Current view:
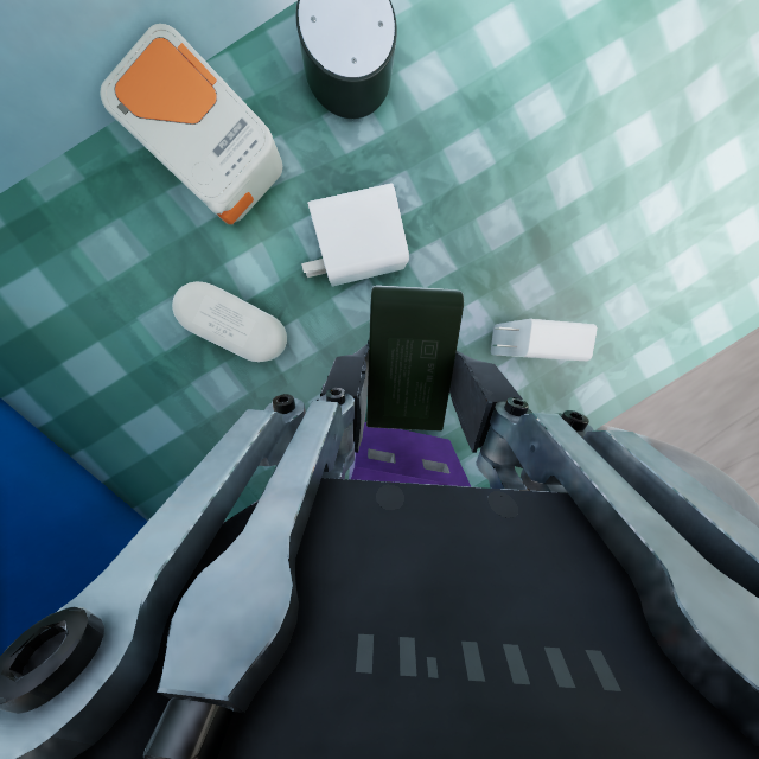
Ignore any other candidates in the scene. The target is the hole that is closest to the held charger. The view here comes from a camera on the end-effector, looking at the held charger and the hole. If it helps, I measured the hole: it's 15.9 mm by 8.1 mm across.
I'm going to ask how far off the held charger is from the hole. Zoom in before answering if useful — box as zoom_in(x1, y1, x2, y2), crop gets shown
zoom_in(310, 330, 490, 510)
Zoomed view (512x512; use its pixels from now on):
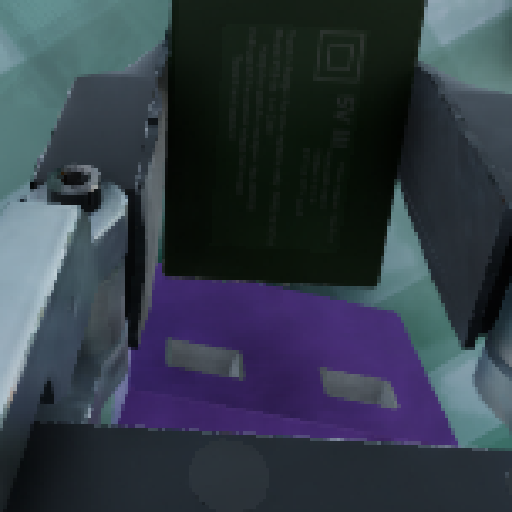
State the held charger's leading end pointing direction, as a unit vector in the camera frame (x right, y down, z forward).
[-0.05, 0.93, 0.37]
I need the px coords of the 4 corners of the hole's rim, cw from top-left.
(171, 339), (236, 352), (239, 377), (170, 364)
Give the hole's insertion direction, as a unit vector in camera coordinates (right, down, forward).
[-0.26, 0.89, 0.38]
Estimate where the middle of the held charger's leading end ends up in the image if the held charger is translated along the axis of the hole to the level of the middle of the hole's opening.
(223, 363)
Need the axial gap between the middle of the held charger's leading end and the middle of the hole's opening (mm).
24.3
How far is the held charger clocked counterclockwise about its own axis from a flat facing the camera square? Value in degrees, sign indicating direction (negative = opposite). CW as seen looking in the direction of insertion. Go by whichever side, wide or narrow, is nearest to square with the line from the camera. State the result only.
5.9
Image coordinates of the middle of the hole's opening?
(204, 358)
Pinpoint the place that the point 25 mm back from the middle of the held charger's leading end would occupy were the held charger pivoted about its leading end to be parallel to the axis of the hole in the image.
(290, 175)
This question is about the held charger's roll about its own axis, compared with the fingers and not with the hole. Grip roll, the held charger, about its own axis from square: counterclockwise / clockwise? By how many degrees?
0.6 degrees counterclockwise
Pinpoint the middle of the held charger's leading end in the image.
(254, 276)
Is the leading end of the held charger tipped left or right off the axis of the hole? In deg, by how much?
12.3 degrees right
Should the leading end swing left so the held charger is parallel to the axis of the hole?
Yes
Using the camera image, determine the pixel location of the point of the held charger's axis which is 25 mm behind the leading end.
(263, 170)
